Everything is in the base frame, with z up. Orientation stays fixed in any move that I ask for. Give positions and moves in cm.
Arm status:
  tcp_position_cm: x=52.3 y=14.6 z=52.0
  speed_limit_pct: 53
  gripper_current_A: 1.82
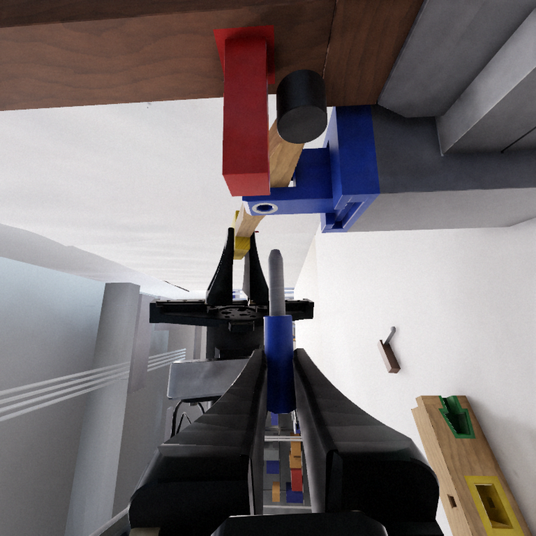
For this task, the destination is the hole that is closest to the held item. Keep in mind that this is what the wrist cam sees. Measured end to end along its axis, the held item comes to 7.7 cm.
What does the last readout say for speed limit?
53%

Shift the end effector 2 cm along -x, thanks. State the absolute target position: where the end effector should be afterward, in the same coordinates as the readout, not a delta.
x=50.3 y=14.6 z=52.0
